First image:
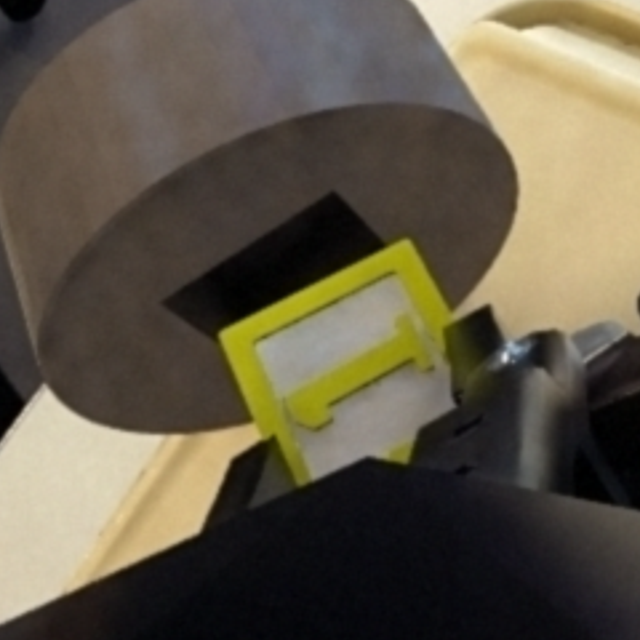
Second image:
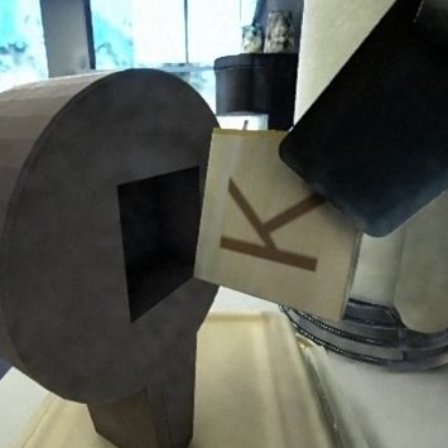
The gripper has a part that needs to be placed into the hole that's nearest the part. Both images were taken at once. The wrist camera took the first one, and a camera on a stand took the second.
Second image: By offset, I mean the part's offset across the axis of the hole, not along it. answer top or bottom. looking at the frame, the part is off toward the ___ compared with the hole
top

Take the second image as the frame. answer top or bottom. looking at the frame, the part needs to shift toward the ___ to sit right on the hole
bottom

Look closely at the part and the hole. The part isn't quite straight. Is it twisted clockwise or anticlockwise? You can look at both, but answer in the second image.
clockwise

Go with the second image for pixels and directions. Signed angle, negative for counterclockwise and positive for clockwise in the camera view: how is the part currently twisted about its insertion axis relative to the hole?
13°

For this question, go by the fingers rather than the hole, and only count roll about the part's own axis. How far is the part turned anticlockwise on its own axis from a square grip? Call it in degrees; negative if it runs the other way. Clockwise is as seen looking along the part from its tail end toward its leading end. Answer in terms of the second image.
-10

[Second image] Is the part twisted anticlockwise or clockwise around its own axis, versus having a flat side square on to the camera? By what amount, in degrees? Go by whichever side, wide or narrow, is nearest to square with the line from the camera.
5° anticlockwise

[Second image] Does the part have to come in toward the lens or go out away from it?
in
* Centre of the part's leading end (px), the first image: (334, 331)
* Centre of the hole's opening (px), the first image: (293, 286)
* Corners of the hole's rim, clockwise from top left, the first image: (158, 302), (333, 190), (413, 272), (257, 371)
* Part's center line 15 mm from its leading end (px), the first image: (378, 420)
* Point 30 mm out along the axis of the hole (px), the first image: (367, 452)
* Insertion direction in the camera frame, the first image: [-0.38, -0.66, 0.65]
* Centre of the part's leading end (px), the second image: (232, 203)
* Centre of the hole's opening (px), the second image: (168, 236)
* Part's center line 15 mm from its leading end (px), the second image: (293, 214)
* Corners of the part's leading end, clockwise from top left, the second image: (212, 127), (261, 148), (245, 256), (192, 277)
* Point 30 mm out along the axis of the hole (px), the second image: (278, 260)
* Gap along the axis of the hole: 16.0 mm
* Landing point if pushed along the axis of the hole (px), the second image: (178, 196)
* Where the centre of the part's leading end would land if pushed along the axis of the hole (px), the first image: (295, 245)

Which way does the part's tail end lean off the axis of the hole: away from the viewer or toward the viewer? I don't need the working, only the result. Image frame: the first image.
Away

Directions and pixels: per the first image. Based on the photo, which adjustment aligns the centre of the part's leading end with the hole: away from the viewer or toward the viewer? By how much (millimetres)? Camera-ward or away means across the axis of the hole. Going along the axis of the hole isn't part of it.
10.6 mm away
